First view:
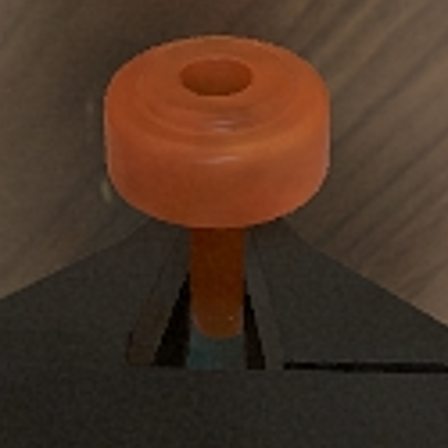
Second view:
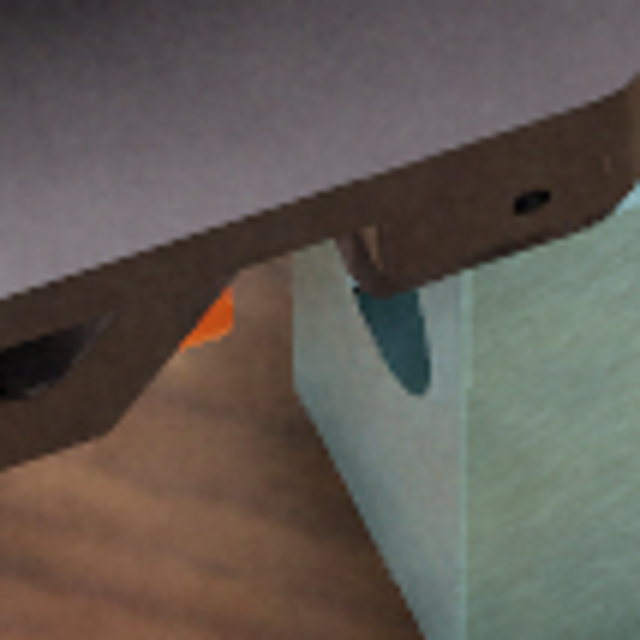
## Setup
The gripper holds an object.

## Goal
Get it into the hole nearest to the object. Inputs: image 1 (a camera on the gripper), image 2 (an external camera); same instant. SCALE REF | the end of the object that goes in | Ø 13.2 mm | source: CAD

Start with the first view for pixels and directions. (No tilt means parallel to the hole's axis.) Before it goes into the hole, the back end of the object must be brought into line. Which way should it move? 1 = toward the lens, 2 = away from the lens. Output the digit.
2
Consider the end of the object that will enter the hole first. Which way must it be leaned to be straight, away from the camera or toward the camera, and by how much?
Toward the camera, 2°
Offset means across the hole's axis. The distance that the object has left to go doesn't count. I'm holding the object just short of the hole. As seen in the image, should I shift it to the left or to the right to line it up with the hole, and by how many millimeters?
To the left, 9 mm
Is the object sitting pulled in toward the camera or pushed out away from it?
Pushed out away from the camera, 6 mm.
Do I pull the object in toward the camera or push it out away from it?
Pull it in toward the camera, 6 mm.
